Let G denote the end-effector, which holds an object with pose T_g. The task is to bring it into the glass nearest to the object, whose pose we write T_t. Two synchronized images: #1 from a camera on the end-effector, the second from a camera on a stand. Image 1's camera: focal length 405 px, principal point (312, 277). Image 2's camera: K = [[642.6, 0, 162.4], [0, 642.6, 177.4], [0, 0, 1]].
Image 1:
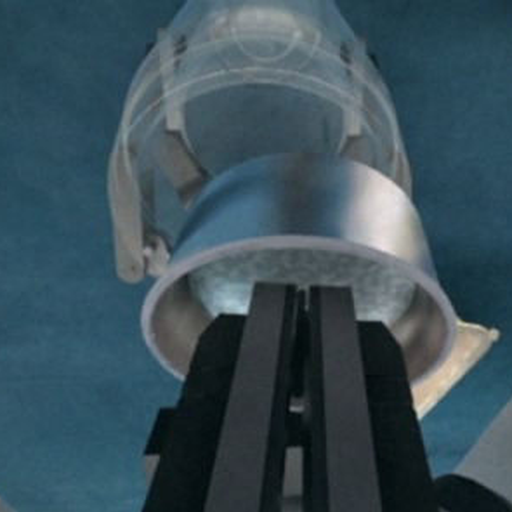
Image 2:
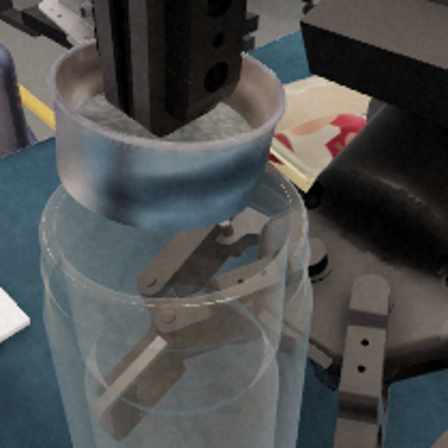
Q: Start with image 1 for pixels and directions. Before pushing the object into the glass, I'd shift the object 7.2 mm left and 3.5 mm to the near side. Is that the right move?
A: Not yet. Swing the object's rear end 6° right and 6° to the near side, pivoting on its leading end. Then make that move, and push it straight in.
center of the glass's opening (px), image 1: (266, 220)
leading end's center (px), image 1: (303, 255)
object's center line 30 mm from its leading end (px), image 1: (297, 396)
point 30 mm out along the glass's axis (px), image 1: (266, 333)
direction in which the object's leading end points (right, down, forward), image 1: [0.02, -0.76, 0.65]
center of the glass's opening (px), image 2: (172, 210)
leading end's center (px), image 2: (159, 164)
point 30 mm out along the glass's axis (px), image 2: (165, 95)
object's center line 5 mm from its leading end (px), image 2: (161, 146)
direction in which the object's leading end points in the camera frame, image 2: [-0.09, 0.81, 0.58]
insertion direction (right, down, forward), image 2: [0.05, 0.81, 0.59]
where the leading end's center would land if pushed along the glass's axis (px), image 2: (161, 191)
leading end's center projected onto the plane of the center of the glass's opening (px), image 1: (301, 232)

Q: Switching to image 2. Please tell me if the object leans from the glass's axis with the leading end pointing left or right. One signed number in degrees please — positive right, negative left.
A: -8

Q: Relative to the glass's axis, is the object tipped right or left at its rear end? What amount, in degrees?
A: right, 8°
